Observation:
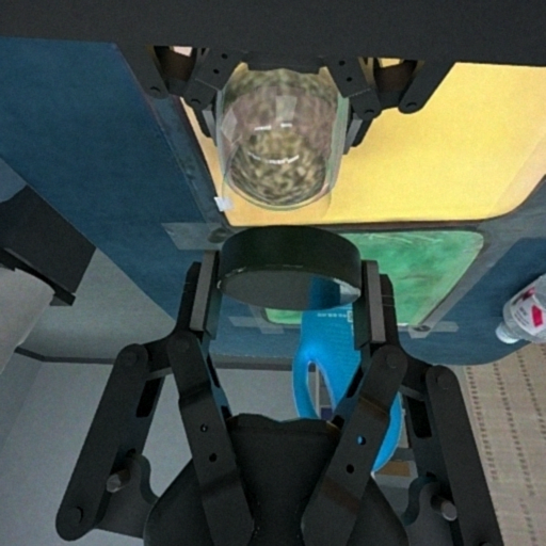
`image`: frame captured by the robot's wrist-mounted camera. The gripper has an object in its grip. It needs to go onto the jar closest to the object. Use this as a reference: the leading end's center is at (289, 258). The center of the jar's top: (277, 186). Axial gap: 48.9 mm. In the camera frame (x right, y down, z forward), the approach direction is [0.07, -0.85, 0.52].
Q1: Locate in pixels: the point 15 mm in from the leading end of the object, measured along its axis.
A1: (288, 288)
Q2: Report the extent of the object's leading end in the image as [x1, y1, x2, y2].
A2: [221, 223, 360, 280]
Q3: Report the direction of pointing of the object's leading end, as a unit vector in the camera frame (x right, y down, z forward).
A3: [0.07, -0.93, 0.35]
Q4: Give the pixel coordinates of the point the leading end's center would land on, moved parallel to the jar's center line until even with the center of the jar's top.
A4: (293, 186)
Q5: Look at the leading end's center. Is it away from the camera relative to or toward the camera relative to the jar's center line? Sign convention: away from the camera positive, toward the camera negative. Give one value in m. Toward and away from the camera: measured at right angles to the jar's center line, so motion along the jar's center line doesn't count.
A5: -0.0007
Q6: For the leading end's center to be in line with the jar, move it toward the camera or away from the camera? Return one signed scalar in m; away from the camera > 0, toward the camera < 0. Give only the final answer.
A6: 0.0007
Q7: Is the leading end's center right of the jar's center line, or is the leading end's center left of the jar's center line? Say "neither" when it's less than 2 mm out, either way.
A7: right
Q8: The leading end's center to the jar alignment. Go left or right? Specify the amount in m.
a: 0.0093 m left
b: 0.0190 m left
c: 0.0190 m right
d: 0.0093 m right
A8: a
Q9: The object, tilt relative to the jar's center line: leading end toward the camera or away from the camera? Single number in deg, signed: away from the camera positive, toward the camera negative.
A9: -10.6
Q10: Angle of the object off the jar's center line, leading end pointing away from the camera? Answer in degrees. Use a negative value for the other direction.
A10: -10.6
